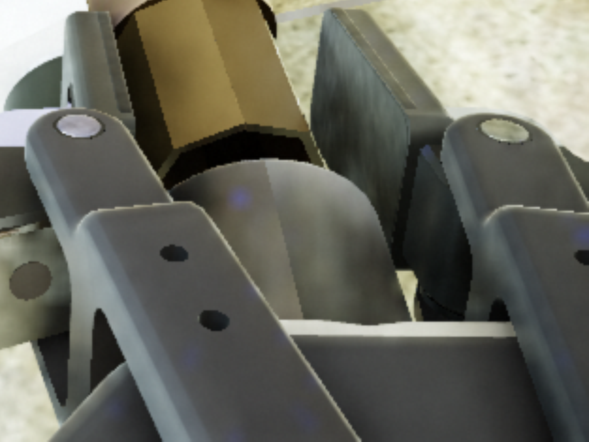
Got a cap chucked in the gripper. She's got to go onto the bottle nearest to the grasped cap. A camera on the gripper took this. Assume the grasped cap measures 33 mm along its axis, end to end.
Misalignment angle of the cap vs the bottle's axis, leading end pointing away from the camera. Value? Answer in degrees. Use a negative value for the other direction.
7.3
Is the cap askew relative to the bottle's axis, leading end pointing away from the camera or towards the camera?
away
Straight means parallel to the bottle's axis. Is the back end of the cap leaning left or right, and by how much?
Left, 4.8°
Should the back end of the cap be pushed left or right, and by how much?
Right, 4.8°
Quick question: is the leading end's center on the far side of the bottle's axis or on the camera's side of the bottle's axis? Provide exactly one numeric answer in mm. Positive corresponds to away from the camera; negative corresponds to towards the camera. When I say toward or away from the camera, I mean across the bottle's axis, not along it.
-4
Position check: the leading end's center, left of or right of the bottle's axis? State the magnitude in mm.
0 mm
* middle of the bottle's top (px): (234, 181)
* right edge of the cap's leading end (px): (374, 208)
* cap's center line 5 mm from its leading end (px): (259, 266)
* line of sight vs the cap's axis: 52.6°
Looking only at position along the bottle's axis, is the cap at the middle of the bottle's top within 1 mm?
no
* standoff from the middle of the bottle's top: 11 mm
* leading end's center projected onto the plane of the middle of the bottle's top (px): (229, 166)
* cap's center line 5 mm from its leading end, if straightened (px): (263, 268)
